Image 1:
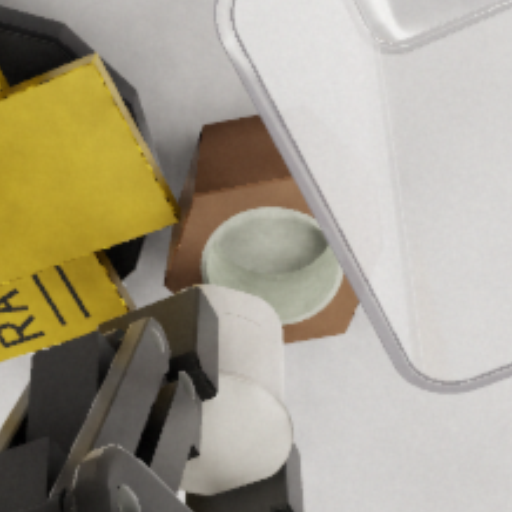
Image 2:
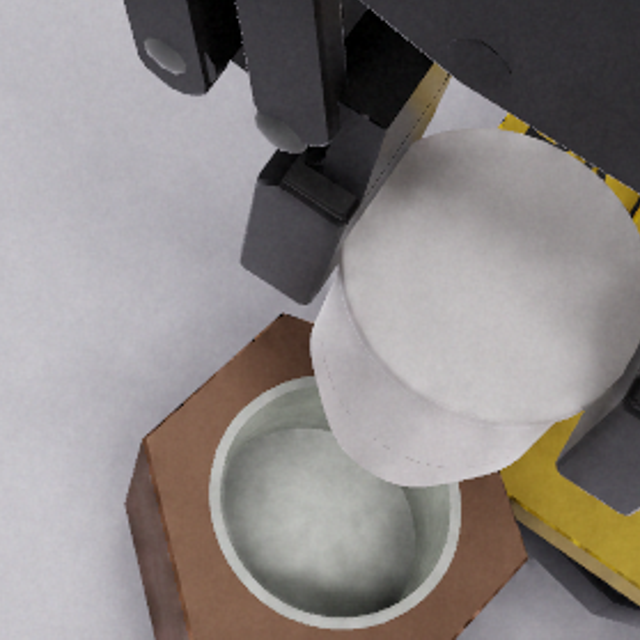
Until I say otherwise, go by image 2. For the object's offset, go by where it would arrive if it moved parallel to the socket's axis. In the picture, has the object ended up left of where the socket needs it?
No
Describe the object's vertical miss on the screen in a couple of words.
Too far up
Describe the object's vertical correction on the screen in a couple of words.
Move it down
